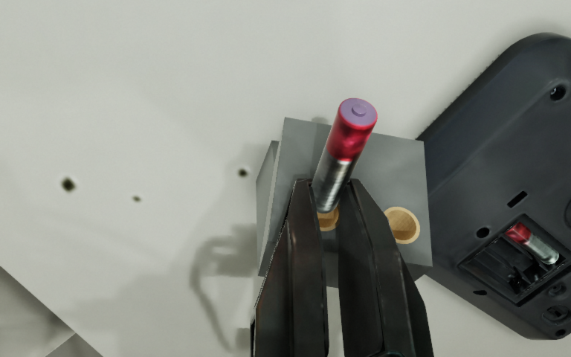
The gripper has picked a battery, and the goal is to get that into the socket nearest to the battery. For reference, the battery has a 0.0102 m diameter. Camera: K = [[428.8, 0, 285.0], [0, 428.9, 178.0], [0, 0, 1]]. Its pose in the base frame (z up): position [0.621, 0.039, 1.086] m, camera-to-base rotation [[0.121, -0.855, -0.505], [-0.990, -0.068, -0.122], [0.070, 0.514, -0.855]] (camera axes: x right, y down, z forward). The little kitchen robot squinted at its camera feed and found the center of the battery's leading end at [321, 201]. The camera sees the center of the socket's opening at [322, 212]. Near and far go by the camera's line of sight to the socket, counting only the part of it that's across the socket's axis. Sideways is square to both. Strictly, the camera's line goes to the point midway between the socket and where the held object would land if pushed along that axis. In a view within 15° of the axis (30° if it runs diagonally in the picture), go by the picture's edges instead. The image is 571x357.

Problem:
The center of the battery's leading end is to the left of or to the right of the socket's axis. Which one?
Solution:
left
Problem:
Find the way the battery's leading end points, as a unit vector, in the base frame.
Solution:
[-0.91, 0.01, -0.41]
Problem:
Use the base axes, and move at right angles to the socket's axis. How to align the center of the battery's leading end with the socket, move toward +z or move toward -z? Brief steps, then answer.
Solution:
Move to the right ≈ 1.8 mm, along [-0.20, -0.91, 0.37]
Move further from the camera ≈ -1.6 mm, along [0.44, -0.42, -0.79]
z: 1.8 × 0.37 + -1.6 × -0.79 = 1.9 mm
Final answer: +z
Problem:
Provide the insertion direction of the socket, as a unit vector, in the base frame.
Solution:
[-0.88, 0.00, -0.48]
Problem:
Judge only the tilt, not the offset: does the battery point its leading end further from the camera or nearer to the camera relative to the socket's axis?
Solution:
nearer
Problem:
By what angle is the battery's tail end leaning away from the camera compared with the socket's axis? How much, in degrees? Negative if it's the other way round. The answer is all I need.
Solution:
4
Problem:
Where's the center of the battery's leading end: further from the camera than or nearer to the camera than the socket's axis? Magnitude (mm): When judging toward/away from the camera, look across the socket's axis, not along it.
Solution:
1.6 mm further
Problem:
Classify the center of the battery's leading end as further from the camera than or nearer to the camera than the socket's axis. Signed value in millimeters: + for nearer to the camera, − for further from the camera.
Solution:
-1.6
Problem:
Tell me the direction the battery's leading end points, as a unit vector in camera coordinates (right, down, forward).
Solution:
[-0.15, 0.57, 0.81]
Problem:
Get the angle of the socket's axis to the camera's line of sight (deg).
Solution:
29
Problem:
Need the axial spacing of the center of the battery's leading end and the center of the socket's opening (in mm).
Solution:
3.4
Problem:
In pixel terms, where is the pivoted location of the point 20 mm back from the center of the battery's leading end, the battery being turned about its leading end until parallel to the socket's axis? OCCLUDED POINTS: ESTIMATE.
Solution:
[335, 170]
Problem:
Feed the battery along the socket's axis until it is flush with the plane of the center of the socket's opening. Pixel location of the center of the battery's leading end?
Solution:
[319, 206]
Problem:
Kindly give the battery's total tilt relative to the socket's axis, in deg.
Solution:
5
